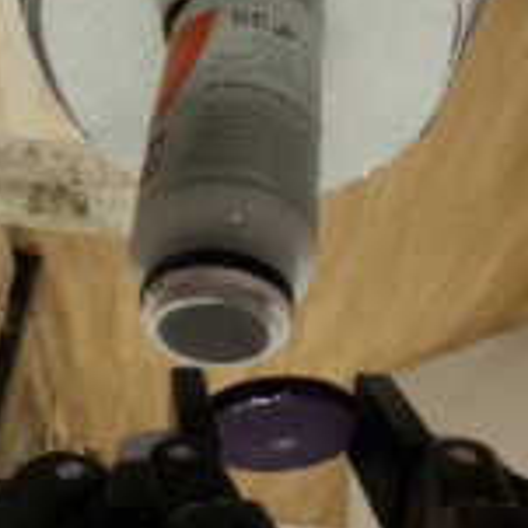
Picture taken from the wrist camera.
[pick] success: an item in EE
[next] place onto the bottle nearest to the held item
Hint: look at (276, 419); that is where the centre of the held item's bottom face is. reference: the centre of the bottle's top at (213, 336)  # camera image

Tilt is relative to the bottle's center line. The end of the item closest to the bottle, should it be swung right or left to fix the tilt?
It should be swung right.

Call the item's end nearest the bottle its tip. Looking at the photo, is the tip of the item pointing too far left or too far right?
It's pointing too far left.

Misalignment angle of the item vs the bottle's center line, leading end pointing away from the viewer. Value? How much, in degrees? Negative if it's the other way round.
3.1

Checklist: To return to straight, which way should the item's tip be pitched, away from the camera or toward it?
The tip should be pitched 3.1° toward the camera.

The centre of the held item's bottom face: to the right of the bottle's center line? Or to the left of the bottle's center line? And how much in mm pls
17 mm right

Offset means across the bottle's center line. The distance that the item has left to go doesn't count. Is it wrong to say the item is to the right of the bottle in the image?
No

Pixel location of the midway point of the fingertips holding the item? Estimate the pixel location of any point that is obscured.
(277, 405)

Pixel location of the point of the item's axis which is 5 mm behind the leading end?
(278, 438)

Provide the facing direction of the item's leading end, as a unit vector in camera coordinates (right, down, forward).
[-0.02, -0.88, 0.48]

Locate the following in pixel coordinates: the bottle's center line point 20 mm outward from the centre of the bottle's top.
(205, 408)

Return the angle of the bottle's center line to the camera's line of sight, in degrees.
57.7

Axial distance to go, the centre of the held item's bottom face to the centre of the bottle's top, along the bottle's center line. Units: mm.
22 mm

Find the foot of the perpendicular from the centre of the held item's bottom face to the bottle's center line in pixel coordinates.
(204, 416)

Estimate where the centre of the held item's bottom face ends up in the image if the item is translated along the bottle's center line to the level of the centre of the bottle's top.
(281, 337)

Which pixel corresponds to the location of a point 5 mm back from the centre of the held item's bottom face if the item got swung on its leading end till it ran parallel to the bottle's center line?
(275, 438)
